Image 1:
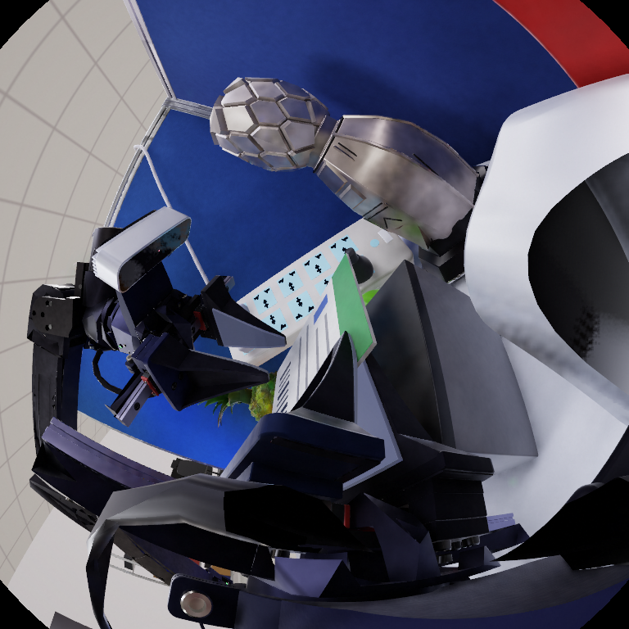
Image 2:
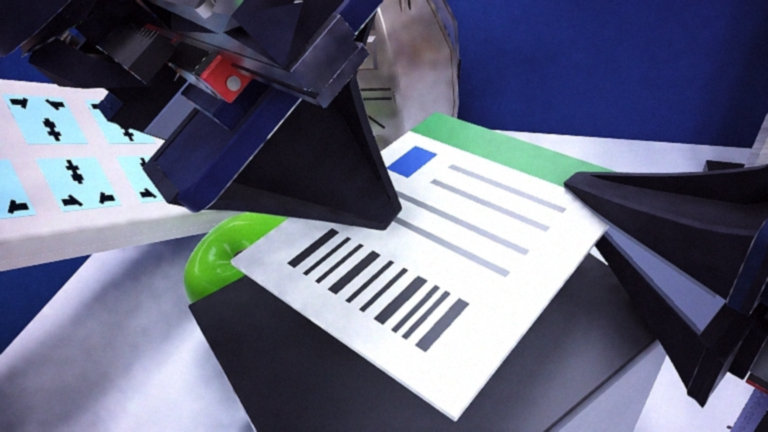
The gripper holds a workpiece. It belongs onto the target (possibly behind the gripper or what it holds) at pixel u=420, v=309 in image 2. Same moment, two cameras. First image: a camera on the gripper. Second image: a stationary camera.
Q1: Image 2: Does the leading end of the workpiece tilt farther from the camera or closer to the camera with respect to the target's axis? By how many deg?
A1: 1° closer
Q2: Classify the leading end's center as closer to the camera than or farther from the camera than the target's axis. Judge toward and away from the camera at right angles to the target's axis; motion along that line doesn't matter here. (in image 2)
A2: farther
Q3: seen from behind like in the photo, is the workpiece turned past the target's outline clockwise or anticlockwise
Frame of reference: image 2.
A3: anticlockwise
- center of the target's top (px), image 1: (350, 391)
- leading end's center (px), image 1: (309, 364)
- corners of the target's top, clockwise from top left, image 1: (404, 257), (444, 449), (299, 495), (313, 366)
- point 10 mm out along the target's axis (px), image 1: (337, 387)
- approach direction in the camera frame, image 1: [0.90, 0.35, 0.25]
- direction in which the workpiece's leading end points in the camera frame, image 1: [0.90, 0.37, 0.24]
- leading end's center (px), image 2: (442, 223)
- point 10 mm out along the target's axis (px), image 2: (418, 293)
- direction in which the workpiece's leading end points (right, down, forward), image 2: [0.09, 0.76, 0.65]
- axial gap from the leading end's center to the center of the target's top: 37.7 mm
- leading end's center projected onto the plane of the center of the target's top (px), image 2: (444, 291)
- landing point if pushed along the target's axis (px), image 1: (360, 381)
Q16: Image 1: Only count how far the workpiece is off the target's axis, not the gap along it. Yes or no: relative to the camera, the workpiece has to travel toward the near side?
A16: No
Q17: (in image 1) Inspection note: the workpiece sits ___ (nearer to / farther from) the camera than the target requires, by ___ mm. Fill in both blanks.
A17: Nearer to, 10.7 mm
